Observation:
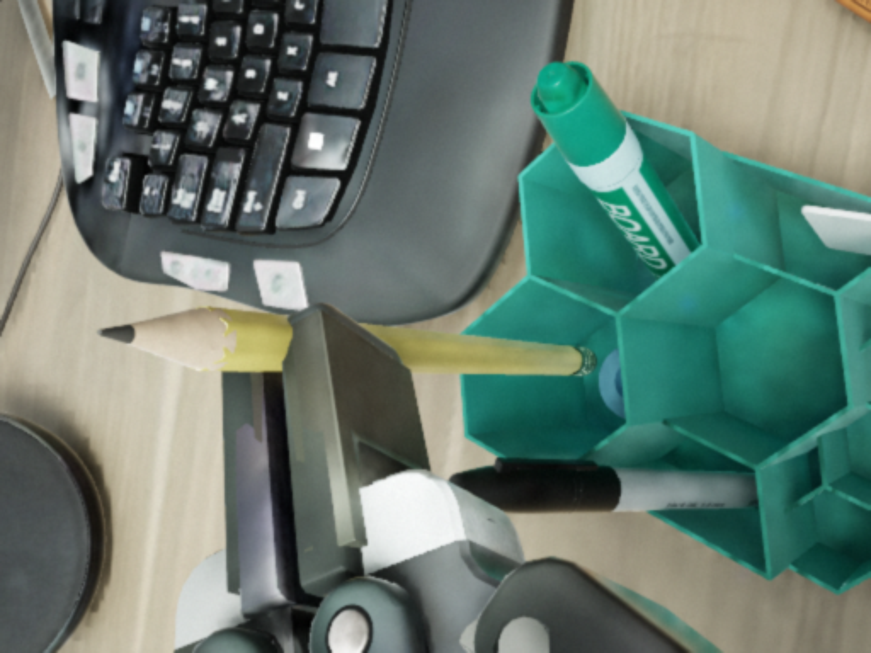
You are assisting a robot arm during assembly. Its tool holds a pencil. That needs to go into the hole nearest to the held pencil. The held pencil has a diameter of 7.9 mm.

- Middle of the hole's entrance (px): (633, 381)
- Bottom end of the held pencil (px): (583, 361)
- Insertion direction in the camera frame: [0.55, 0.04, 0.83]
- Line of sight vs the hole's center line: 22°
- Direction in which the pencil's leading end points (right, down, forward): [0.41, 0.05, 0.91]
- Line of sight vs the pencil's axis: 16°
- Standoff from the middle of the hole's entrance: 49.2 mm
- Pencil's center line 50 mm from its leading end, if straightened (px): (491, 360)
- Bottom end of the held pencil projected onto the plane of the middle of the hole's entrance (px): (649, 362)

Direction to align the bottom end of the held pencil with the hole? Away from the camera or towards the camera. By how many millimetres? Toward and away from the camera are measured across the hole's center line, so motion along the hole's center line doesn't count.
Away, 5.2 mm

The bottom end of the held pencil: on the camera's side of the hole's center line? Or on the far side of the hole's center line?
Camera's side

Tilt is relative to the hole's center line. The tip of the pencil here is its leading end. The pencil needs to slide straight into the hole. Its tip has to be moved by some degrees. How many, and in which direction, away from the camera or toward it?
9 degrees, toward the camera.

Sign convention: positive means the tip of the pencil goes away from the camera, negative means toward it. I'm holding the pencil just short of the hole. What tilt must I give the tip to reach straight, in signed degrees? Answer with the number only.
-9

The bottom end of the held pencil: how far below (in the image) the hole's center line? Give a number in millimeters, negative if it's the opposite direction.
-6.1
